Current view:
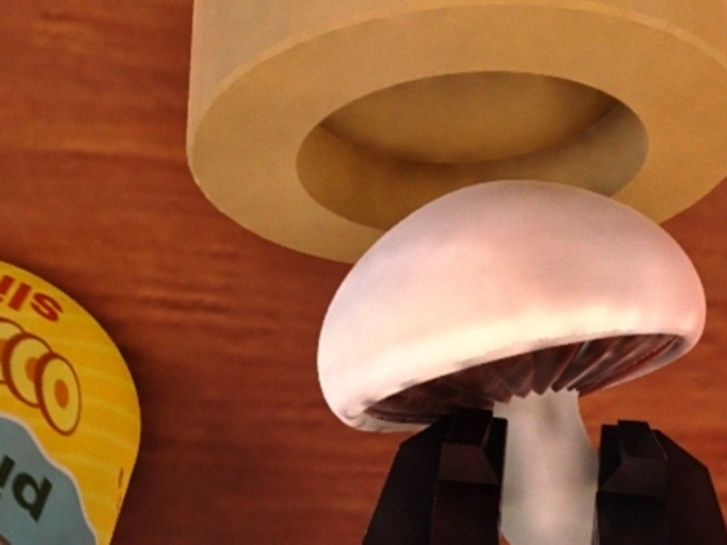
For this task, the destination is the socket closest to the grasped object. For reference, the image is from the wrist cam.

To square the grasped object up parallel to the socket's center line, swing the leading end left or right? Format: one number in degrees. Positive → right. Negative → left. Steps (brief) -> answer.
Leading end at [477, 191]
30 mm back along its center line: [535, 435]
If it were straight, that would be at [495, 436]
The difference has a component of 40.5 px right
At about 8.97 px/mm, that's 40.5 / 8.97 = 4.5 mm
Its tail end leans asin(4.5 / 30) = 9° that way, so its leading end points left
=> 9
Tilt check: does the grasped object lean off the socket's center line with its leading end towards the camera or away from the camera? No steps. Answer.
towards
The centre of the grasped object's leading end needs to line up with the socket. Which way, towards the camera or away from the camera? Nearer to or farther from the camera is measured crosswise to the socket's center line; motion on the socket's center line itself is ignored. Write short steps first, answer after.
Leading end at [477, 191], socket at [473, 165]
Gap along the axis ≈ 1.9 mm
Pushed straight in, it lands at [475, 177]
Its miss has a component of 12.5 px away from the camera
Scale that way ≈ 3.76 px/mm
Offset = 12.5 / 3.76 = 3.3 mm
=> towards
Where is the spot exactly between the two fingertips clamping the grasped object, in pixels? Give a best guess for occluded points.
[547, 473]
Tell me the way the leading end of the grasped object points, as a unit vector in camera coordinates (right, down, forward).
[-0.22, -0.91, 0.34]
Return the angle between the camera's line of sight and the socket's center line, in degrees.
63°
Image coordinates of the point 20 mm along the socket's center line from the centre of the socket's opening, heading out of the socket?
[485, 323]
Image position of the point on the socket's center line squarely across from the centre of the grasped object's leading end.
[474, 179]
